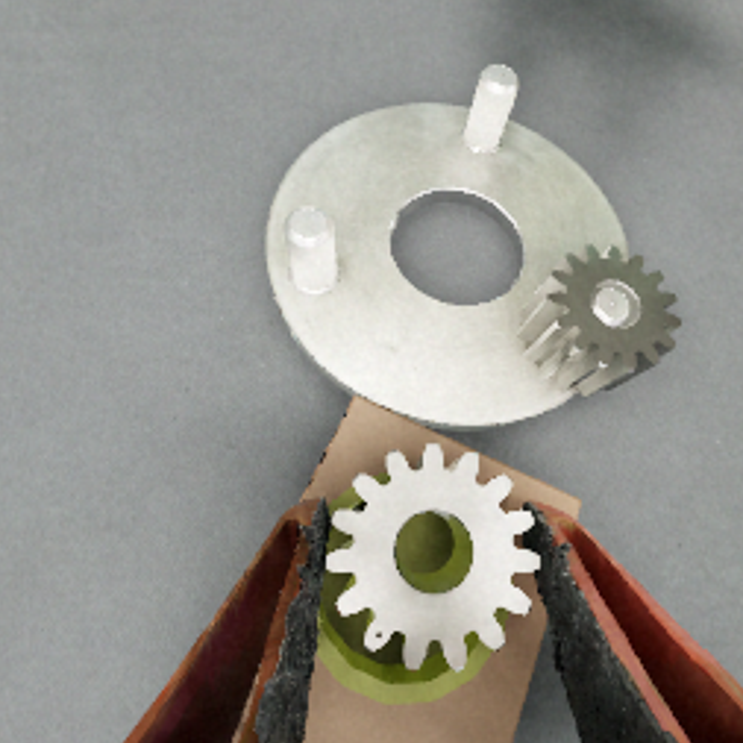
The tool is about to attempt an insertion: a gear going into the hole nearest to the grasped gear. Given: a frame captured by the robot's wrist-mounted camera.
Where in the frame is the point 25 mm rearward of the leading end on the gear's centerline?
[433, 550]
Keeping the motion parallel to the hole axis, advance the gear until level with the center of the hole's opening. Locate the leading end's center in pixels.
[422, 541]
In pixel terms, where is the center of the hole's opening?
[408, 578]
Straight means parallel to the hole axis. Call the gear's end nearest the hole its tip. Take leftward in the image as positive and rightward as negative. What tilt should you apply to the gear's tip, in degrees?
5°
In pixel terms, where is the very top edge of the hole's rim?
[408, 484]
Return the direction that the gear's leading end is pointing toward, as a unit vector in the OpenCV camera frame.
[-0.04, 0.26, 0.97]
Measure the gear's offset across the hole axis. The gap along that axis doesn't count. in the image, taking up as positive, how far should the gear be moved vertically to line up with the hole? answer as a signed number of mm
-8.7 mm
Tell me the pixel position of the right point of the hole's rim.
[497, 577]
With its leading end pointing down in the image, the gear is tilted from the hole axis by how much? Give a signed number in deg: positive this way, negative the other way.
-3
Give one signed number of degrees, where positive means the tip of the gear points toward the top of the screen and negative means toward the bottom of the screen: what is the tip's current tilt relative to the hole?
3
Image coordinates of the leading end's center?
[424, 541]
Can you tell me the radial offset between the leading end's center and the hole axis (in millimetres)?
9.5 mm
